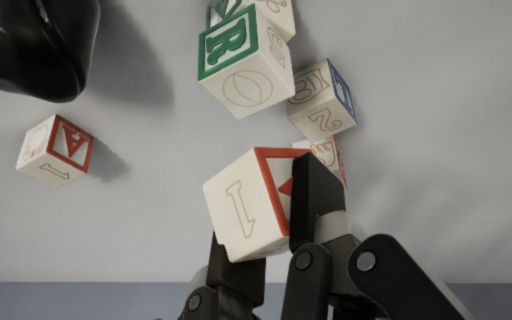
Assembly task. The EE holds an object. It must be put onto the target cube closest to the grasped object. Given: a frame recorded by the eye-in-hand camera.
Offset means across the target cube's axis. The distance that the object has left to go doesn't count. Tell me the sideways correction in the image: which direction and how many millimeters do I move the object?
Left, 1.6 mm
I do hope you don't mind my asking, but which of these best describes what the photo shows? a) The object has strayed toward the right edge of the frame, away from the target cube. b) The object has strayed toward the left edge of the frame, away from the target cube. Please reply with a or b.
a
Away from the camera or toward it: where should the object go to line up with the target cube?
Away from it
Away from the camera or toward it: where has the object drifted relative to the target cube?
Toward it
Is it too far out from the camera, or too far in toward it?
Too far in toward the camera, 1.2 mm.
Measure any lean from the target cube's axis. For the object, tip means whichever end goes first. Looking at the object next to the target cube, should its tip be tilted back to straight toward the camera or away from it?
Its tip should be tilted back away from the camera.
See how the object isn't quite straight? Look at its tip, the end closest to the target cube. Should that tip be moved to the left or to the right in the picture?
Right
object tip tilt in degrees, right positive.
-14
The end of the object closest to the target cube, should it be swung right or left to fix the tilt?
It should be swung right.
